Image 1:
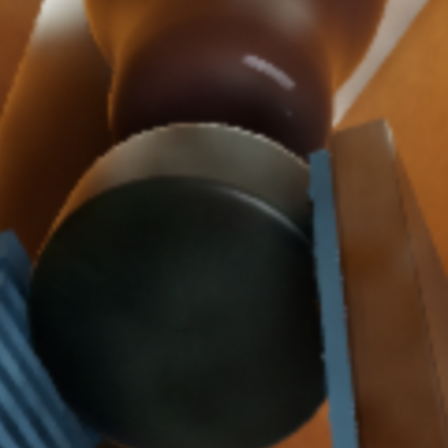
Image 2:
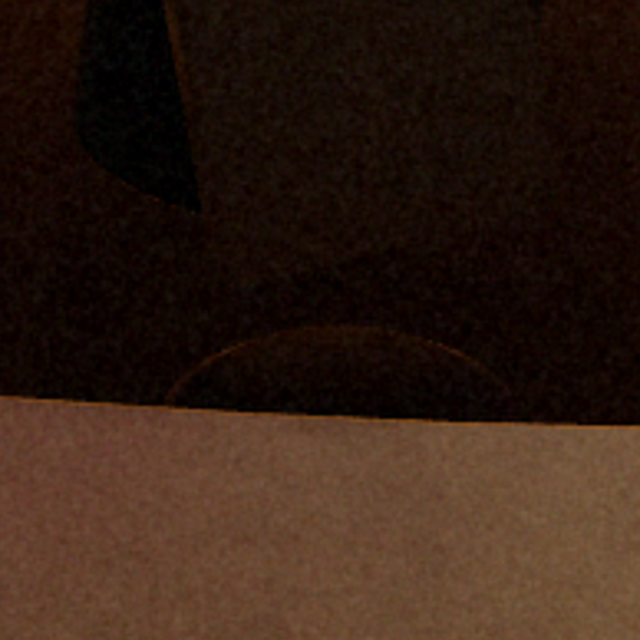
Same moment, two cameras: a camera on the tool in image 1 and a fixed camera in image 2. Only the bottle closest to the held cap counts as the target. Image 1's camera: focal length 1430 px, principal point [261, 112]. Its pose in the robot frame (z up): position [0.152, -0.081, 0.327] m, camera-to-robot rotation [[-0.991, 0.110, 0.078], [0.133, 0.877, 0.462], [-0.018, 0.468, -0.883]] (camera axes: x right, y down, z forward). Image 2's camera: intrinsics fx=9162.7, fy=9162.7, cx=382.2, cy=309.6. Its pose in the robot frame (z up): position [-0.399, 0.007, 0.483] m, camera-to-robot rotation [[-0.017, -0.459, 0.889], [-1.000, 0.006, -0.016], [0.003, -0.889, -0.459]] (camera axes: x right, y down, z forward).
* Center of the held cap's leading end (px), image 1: [206, 259]
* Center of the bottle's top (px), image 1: [218, 150]
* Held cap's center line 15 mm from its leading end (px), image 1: [183, 331]
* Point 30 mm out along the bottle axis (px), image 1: [204, 302]
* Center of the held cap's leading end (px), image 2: [295, 150]
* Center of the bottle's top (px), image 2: [339, 383]
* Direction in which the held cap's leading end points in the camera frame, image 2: [-0.13, 0.91, 0.39]
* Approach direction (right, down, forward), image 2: [0.00, 0.89, 0.46]
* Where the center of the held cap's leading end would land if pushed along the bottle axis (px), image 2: [295, 377]
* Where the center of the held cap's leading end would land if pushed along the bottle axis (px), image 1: [214, 174]
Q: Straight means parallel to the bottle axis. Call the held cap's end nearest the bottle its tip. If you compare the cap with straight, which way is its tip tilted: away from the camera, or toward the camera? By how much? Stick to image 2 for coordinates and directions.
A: Toward the camera, 4 degrees
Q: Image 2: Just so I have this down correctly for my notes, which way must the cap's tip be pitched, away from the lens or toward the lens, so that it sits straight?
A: Away
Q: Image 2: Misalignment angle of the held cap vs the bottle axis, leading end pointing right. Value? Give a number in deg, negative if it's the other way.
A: -7
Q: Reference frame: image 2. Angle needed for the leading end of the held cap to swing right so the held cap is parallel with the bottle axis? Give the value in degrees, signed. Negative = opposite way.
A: 7
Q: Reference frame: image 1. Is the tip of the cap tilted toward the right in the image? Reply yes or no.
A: yes
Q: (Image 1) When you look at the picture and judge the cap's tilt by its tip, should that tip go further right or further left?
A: The tip should go further left.
